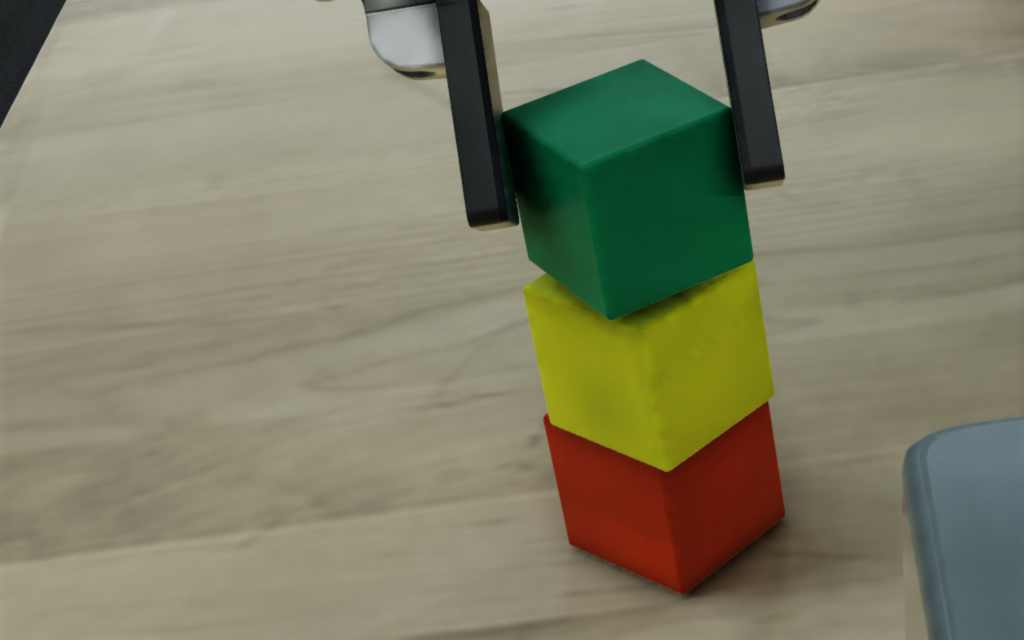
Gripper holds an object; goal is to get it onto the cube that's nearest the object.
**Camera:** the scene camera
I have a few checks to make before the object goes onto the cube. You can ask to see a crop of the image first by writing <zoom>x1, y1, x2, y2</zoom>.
<zoom>460, 0, 890, 430</zoom>
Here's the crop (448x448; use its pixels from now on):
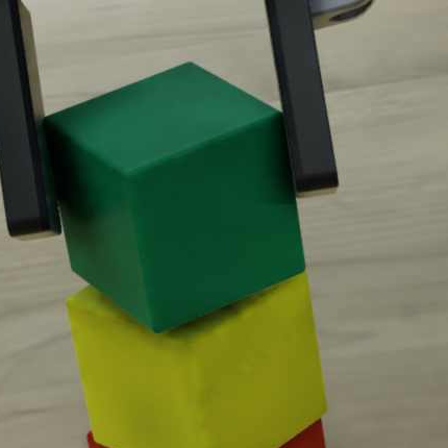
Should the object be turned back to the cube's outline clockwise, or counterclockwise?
counterclockwise
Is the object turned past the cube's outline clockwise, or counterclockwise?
clockwise
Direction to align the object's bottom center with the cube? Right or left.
left
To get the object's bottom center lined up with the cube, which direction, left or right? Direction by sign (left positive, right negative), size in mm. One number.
1
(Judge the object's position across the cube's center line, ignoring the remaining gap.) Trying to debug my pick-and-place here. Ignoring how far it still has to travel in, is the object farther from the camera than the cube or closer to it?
Closer
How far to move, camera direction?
2 mm away from the camera.
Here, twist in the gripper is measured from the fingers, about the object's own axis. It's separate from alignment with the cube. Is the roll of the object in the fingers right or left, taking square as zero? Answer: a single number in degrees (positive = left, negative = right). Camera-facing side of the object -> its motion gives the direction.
-28
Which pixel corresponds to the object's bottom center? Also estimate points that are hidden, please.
[187, 272]
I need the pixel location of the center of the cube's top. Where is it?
[184, 282]
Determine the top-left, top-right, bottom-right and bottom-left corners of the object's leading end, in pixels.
[70, 272], [216, 212], [308, 272], [155, 337]
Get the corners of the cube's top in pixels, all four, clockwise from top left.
[61, 298], [179, 224], [309, 265], [189, 344]
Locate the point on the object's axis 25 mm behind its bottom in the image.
[164, 137]
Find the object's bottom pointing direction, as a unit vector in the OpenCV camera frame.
[0.18, 0.86, 0.49]
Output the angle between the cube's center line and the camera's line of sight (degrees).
61 degrees
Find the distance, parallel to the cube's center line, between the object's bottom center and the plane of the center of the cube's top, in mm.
3 mm
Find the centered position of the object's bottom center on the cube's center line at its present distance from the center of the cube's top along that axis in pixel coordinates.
[182, 268]
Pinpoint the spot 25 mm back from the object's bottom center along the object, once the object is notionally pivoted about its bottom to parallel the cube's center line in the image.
[163, 137]
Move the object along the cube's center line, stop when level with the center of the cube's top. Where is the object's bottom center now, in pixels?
[189, 285]
